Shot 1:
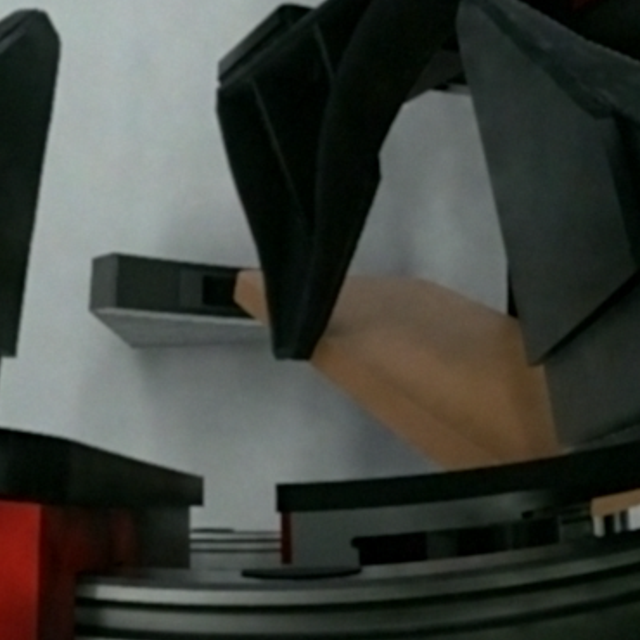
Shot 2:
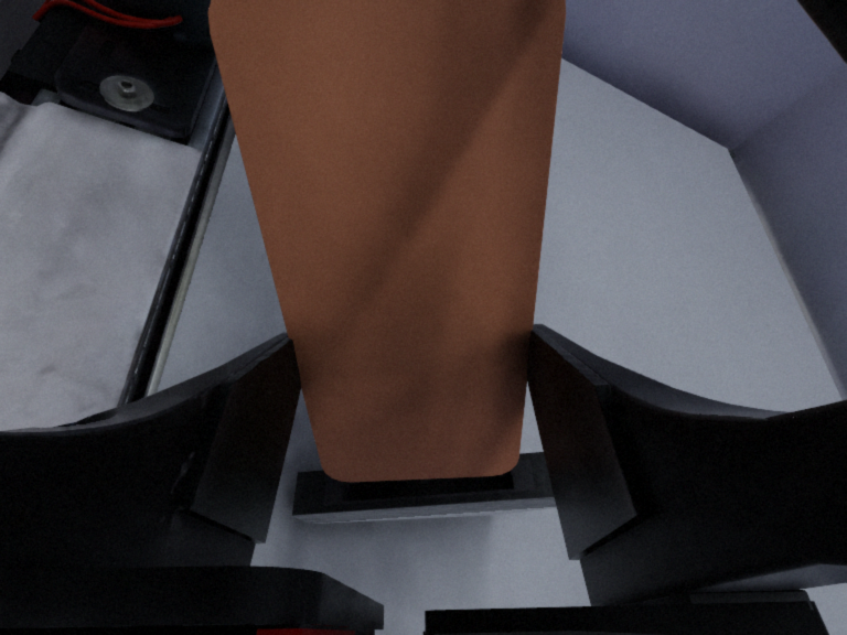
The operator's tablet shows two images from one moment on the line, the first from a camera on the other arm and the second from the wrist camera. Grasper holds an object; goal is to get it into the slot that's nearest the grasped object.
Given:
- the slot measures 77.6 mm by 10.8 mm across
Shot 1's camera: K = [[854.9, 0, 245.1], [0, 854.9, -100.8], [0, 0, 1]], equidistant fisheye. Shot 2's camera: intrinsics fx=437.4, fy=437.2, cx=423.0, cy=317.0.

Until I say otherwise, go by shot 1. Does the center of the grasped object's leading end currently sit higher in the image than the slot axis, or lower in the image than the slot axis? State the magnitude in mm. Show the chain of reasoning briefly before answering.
Leading end at [330, 286], slot at [295, 296]
Gap along the axis ≈ 24.9 mm
Pushed straight in, it lands at [291, 293]
Its miss has a component of 4.6 px up in the image
Scale that way ≈ 2.61 px/mm
Offset = 4.6 / 2.61 = 1.8 mm
Answer: Higher, 1.8 mm
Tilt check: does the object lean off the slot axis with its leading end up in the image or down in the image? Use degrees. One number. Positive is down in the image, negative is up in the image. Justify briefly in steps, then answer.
Leading end at [330, 286]
50 mm back along its center line: [403, 330]
If it were straight, that would be at [426, 266]
The difference has a component of 57.5 px down in the image
At about 3.22 px/mm, that's 57.5 / 3.22 = 17.9 mm
Its rear end leans asin(17.9 / 50) = 21° that way, so its leading end points up in the image
Answer: -21
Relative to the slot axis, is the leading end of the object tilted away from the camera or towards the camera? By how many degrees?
Away, 12 deg
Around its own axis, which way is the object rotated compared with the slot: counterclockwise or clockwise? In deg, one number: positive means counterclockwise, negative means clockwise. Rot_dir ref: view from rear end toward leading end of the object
1
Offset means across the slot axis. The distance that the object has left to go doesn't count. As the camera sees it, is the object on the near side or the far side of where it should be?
the near side
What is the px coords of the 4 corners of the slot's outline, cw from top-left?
[203, 275], [377, 287], [378, 313], [202, 304]
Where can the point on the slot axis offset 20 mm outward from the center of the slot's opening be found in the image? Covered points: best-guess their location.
[327, 291]
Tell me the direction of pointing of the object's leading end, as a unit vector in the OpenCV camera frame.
[-0.35, 0.13, 0.93]
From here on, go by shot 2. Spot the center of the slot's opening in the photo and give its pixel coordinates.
[425, 482]
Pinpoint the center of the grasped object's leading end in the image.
[421, 470]
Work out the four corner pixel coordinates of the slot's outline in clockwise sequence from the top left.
[343, 477], [510, 463], [514, 488], [342, 501]
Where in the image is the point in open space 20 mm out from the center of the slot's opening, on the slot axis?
[418, 470]
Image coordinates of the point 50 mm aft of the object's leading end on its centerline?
[414, 374]
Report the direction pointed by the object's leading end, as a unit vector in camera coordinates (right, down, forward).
[0.05, 0.84, 0.53]
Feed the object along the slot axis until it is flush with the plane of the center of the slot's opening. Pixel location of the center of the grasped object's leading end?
[430, 485]
